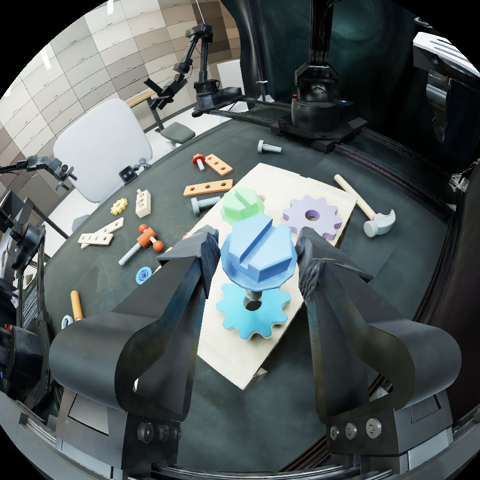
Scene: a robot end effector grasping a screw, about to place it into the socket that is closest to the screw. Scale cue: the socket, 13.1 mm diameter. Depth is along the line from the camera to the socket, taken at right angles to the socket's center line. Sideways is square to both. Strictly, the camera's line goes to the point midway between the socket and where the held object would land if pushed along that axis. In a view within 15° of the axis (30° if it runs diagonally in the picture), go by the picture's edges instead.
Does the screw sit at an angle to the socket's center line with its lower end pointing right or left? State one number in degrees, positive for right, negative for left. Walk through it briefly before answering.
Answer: Lower end at (253, 293)
50 mm back along its center line: (260, 251)
If it were straight, that would be at (237, 252)
The difference has a component of 21.8 px right
At about 2.35 px/mm, that's 21.8 / 2.35 = 9.3 mm
Its tail end leans asin(9.3 / 50) = 11° that way, so its lower end points left
Answer: -11
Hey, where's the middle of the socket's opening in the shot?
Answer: (252, 301)
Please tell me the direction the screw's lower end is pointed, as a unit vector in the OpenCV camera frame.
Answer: [-0.05, 0.49, 0.87]
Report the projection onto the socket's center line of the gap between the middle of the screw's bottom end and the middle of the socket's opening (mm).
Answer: 14.3
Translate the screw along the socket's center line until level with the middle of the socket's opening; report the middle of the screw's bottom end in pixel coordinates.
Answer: (256, 300)
